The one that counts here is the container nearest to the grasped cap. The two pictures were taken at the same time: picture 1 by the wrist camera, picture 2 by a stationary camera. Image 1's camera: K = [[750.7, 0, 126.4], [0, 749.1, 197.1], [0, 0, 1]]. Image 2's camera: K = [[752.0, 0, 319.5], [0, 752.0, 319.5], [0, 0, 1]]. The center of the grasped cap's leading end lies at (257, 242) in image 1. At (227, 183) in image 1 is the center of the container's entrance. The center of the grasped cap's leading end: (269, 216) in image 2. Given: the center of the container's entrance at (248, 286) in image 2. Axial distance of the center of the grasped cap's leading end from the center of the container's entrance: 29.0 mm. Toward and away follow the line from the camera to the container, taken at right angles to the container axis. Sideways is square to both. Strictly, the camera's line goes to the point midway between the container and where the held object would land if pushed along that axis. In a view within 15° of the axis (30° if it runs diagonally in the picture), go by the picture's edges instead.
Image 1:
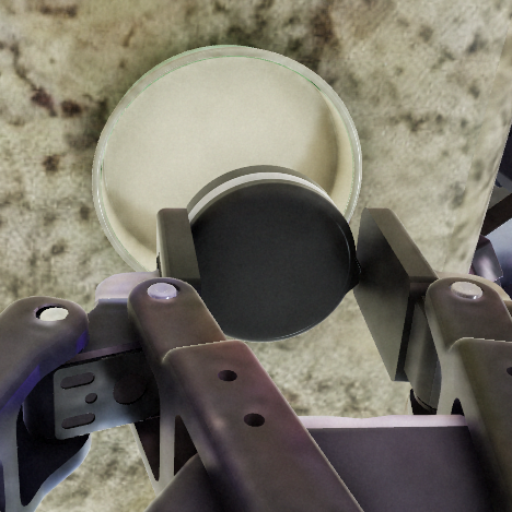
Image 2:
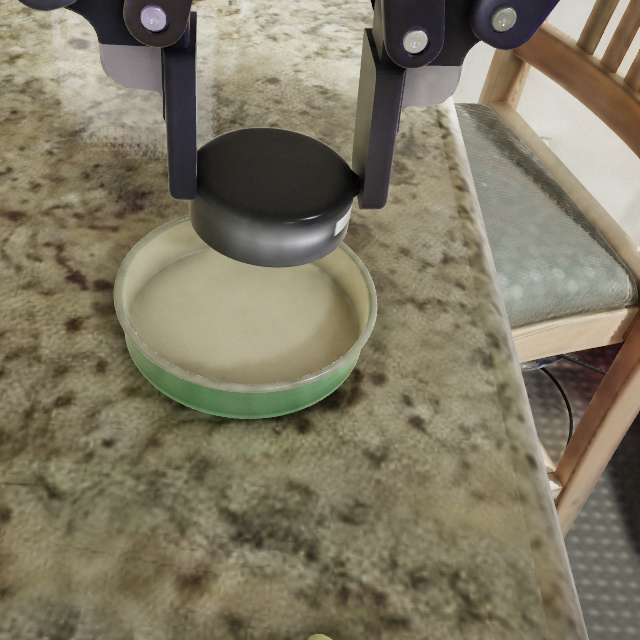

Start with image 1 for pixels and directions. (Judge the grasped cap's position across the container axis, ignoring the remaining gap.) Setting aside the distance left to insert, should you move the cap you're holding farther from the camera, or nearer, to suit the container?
Nearer
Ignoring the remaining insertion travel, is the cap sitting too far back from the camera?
Yes.
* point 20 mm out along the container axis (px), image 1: (238, 211)
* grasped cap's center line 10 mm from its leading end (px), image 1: (265, 261)
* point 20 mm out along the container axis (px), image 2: (252, 232)
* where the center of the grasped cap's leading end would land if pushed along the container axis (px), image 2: (261, 297)
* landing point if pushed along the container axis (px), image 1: (239, 197)
